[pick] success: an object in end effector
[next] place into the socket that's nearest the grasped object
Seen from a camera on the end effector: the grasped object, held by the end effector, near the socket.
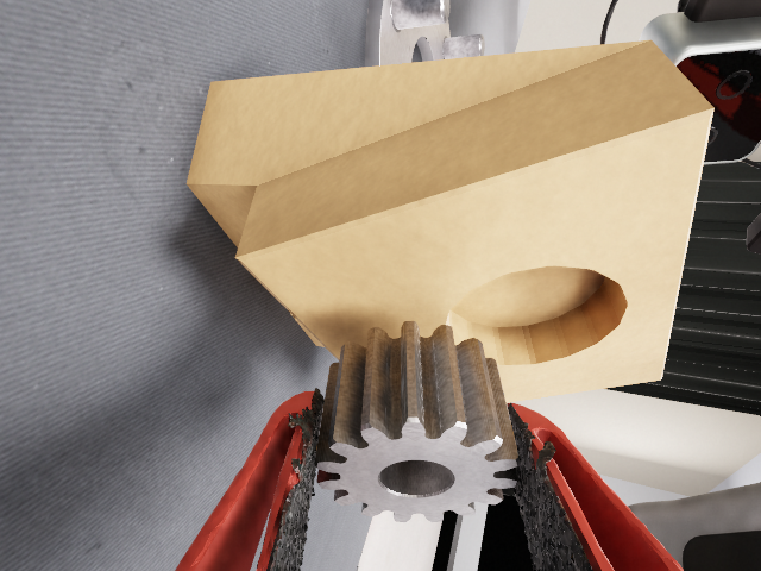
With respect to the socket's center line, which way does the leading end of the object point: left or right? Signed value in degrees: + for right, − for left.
-2
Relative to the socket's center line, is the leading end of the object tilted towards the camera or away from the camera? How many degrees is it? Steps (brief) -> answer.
If it were straight, the object would be seen about 64° from end-on
It's seen about 51° from end-on
Its back end leans 64 - 51 = 13° towards the camera, so its leading end points away from the camera
Answer: away, 13 degrees
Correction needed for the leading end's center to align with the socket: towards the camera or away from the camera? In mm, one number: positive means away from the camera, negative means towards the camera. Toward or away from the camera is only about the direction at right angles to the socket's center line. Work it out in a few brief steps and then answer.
Leading end at (412, 380), socket at (531, 323)
Gap along the axis ≈ 12.0 mm
Pushed straight in, it lands at (411, 339)
Its miss has a component of 1.7 px away from the camera
Scale that way ≈ 2.06 px/mm
Offset = 1.7 / 2.06 = 0.8 mm
Answer: -0.8
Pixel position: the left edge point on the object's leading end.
(332, 389)
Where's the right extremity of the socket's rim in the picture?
(625, 312)
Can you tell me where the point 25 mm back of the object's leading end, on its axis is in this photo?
(416, 477)
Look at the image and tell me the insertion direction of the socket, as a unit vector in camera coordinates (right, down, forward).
[0.01, -0.78, 0.63]
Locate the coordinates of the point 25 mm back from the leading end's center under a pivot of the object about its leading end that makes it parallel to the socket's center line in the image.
(416, 487)
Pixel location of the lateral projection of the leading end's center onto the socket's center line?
(542, 366)
